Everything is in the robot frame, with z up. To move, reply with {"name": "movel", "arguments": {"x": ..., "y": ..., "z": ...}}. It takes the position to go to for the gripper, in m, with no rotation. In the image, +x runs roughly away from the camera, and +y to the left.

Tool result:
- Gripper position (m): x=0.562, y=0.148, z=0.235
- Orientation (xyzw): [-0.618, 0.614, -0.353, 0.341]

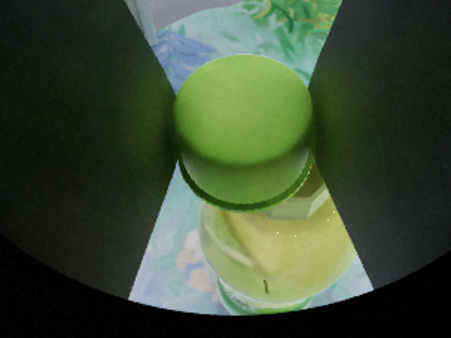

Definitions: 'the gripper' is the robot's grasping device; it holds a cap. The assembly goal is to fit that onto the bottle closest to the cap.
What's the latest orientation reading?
[-0.618, 0.614, -0.353, 0.341]
